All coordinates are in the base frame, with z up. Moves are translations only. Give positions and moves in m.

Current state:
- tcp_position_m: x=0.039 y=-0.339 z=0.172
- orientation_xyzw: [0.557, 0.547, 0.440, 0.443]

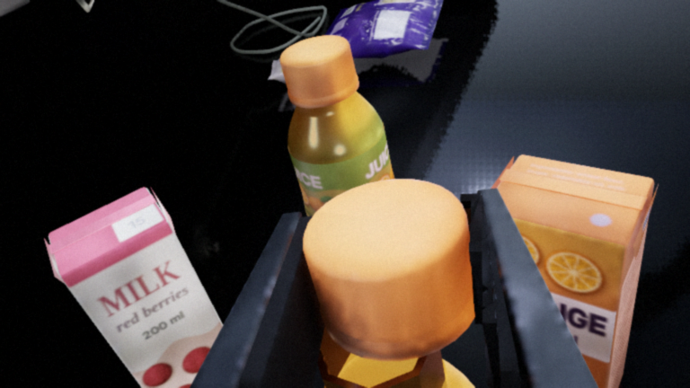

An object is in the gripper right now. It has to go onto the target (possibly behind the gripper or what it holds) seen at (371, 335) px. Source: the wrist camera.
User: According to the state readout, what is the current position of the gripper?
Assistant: x=0.039 y=-0.339 z=0.172
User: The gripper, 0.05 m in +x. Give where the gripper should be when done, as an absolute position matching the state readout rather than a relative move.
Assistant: x=0.089 y=-0.339 z=0.172
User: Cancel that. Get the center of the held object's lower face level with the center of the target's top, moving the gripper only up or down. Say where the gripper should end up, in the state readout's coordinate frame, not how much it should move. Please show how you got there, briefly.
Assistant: Now at x=0.039 y=-0.339 z=0.172
Move by x=0.000 y=0.000 z=-0.006
x: 0.039 + 0.000 = 0.039
y: -0.339 + 0.000 = -0.339
z: 0.172 - 0.006 = 0.166
So: x=0.039 y=-0.339 z=0.166
